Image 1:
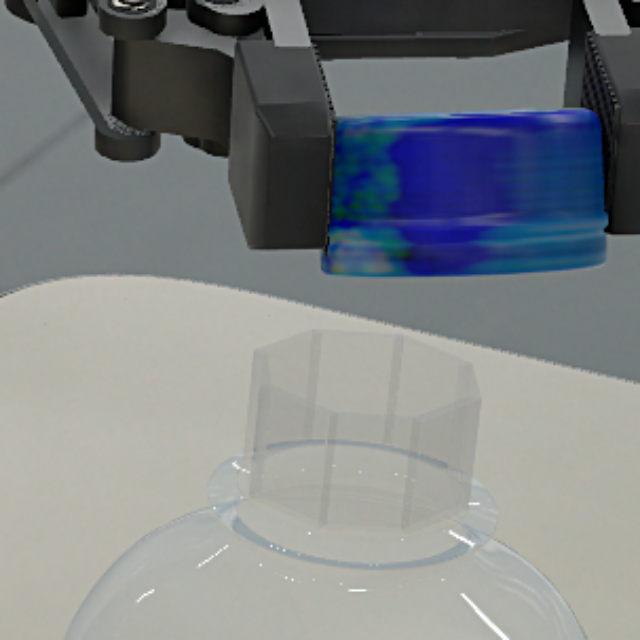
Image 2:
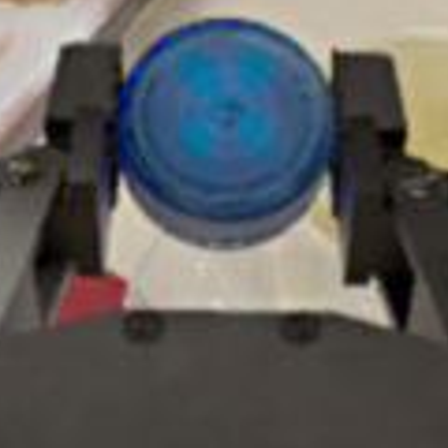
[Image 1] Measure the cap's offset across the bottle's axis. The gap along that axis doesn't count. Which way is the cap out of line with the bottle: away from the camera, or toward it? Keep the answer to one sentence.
It is out of line away from the camera.
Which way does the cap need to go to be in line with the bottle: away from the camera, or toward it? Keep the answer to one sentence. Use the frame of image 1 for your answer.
It needs to go toward the camera.
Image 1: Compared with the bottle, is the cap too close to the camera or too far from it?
Too far
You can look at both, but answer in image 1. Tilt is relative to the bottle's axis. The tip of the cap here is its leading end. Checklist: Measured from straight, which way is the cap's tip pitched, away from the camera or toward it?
The tip is pitched 19° toward the camera.
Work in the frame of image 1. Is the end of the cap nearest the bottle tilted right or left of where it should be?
right
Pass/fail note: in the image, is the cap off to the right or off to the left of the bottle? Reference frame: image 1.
Off to the right
